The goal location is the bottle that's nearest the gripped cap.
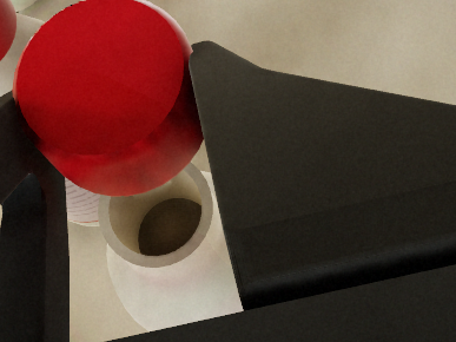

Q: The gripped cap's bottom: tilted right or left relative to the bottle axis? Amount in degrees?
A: Right, 2.3°
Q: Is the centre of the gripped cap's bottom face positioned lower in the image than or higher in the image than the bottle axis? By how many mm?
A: Higher, 6.7 mm
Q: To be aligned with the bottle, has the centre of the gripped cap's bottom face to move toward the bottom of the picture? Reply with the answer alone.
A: Yes
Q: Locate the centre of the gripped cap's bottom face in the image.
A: (124, 111)
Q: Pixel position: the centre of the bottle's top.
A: (155, 207)
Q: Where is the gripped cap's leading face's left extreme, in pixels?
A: (42, 117)
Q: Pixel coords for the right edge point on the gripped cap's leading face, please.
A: (211, 106)
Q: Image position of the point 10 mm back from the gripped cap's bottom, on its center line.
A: (107, 85)
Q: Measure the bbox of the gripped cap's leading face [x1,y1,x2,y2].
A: [42, 34, 210, 197]
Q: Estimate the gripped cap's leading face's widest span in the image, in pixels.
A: 174 px
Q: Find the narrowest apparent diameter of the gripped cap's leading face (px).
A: 156 px
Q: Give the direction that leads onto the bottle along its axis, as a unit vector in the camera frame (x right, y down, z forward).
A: [0.15, 0.39, 0.91]
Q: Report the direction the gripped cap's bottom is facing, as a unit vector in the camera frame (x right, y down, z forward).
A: [0.19, 0.42, 0.89]
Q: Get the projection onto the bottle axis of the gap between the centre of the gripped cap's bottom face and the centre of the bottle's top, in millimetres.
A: 33.6 mm
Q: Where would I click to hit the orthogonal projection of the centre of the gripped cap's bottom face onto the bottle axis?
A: (117, 157)
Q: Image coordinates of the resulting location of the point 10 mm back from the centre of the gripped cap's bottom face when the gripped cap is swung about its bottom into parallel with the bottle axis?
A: (110, 87)
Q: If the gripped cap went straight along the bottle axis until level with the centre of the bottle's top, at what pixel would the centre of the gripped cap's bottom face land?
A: (160, 171)
